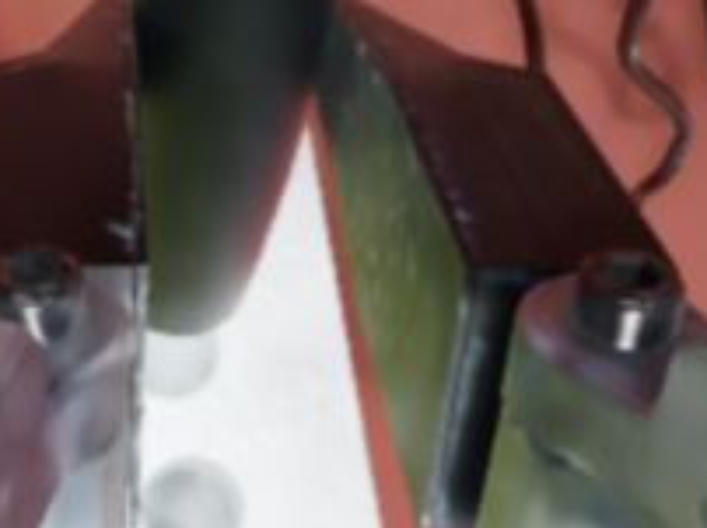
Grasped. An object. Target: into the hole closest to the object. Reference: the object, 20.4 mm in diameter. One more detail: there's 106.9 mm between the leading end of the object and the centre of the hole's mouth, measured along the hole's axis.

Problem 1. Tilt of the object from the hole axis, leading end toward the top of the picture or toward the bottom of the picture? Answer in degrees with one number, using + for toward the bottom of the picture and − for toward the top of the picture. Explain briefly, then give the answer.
Leading end at (178, 270)
50 mm back along its center line: (209, 94)
If it were straight, that would be at (191, 156)
The difference has a component of 63.6 px toward the top of the picture
At about 9.25 px/mm, that's 63.6 / 9.25 = 6.9 mm
Its rear end leans asin(6.9 / 50) = 8° that way, so its leading end points toward the bottom of the picture
Final answer: 8
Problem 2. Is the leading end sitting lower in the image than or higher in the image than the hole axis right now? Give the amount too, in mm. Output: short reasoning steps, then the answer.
Leading end at (178, 270), hole at (169, 348)
Gap along the axis ≈ 106.9 mm
Pushed straight in, it lands at (164, 386)
Its miss has a component of 37.5 px toward the bottom of the picture
Scale that way ≈ 4.64 px/mm
Offset = 37.5 / 4.64 = 8.1 mm
Final answer: 8.1 mm lower
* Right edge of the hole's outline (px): (220, 348)
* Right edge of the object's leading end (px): (250, 271)
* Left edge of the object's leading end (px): (106, 270)
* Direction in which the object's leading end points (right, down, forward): [0.00, 0.41, 0.91]
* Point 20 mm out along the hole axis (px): (172, 331)
